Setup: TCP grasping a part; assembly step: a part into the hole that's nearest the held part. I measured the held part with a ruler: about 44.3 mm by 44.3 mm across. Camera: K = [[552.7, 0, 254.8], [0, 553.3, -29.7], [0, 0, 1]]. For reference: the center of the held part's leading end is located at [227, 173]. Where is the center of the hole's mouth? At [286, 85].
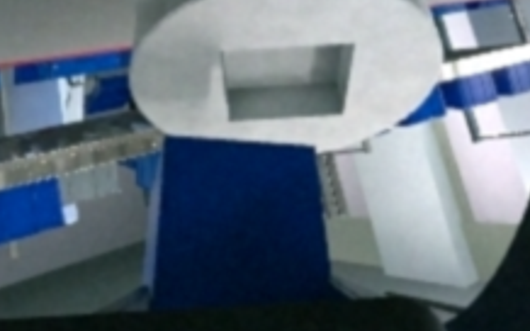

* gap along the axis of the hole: 32.9 mm
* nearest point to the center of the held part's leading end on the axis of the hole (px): [296, 173]
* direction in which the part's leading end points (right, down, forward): [-0.04, -0.71, 0.70]
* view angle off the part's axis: 65°
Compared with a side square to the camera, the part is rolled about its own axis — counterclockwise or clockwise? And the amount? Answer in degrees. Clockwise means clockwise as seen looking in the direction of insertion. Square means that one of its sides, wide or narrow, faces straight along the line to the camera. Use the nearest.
11° clockwise
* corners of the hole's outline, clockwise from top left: [220, 50], [355, 43], [343, 114], [227, 121]
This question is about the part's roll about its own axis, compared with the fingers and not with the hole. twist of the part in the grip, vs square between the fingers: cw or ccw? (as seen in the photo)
cw
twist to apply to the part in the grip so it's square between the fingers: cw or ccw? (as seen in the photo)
ccw
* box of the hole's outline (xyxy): [220, 43, 355, 121]
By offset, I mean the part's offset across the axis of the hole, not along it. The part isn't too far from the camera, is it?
No, it isn't.
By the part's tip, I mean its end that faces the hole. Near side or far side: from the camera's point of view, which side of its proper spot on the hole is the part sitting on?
Near side
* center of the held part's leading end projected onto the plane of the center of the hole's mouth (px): [225, 84]
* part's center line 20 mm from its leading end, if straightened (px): [229, 240]
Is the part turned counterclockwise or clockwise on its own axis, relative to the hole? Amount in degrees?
14° clockwise
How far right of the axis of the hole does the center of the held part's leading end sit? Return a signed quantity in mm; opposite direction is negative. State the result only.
-21.7
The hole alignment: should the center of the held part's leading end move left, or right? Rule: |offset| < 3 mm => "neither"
right
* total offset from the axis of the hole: 21.9 mm
